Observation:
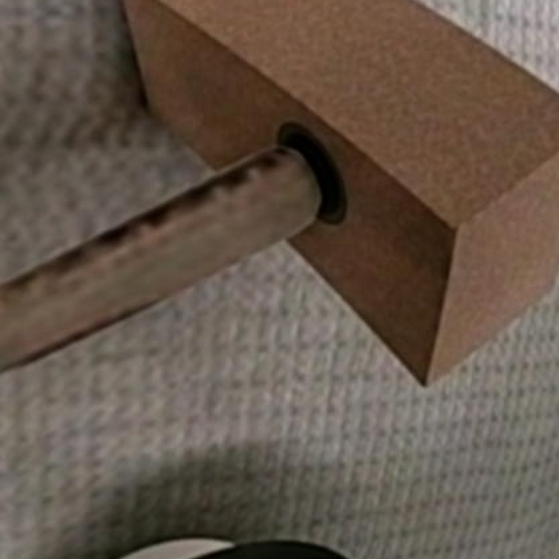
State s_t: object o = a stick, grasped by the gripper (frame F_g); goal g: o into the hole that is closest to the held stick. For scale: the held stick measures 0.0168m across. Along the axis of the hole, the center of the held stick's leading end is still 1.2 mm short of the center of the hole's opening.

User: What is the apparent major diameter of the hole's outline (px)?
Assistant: 92
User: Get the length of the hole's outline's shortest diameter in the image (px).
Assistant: 40
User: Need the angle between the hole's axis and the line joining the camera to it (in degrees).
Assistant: 63.3
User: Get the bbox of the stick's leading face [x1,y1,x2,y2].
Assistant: [287, 144, 324, 210]
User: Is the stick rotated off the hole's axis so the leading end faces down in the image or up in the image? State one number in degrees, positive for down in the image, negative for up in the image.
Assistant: 3.1
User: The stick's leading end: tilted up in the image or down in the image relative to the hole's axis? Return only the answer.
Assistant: down
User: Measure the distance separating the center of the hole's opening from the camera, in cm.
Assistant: 17.2 cm
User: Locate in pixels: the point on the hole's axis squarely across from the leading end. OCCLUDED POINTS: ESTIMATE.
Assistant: [306, 177]
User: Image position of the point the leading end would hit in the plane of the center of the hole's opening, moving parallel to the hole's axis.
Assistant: [310, 174]
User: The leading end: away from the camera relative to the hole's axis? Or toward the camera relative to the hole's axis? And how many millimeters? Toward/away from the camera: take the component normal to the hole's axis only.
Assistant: 0 mm
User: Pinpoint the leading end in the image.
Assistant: [305, 177]
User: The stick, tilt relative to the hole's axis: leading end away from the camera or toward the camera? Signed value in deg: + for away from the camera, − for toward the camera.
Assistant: -7.4
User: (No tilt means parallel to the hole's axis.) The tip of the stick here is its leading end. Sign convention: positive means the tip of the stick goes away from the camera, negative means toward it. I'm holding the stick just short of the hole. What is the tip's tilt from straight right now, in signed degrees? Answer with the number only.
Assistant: -7.4
